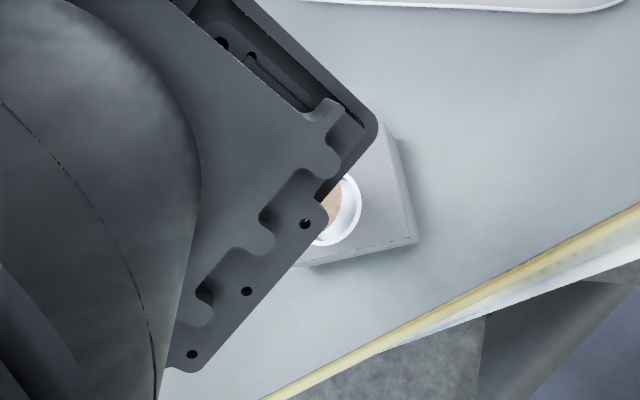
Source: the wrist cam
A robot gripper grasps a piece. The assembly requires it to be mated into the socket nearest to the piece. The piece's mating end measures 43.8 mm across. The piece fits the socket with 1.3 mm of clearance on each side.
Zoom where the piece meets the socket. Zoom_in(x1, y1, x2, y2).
zoom_in(280, 140, 420, 280)
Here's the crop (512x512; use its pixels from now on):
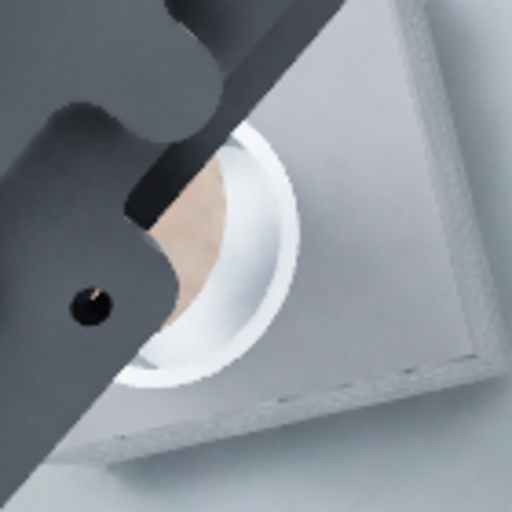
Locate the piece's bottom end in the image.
(100, 218)
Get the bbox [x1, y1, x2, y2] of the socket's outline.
[43, 115, 280, 369]
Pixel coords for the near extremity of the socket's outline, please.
(270, 286)
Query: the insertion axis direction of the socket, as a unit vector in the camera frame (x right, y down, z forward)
[0.40, 0.17, 0.90]
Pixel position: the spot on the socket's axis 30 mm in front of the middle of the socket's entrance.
(84, 211)
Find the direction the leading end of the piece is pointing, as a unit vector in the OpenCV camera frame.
[0.41, 0.19, 0.89]
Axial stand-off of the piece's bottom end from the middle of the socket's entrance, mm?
28.9 mm
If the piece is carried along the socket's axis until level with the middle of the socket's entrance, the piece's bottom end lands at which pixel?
(169, 246)
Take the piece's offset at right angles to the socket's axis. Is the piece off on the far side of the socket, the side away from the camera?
No
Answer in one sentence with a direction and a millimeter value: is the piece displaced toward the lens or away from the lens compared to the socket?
It is displaced 2.5 mm toward the lens.
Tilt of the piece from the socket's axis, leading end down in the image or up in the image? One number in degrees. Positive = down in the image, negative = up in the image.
1
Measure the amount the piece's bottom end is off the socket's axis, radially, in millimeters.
2.6 mm
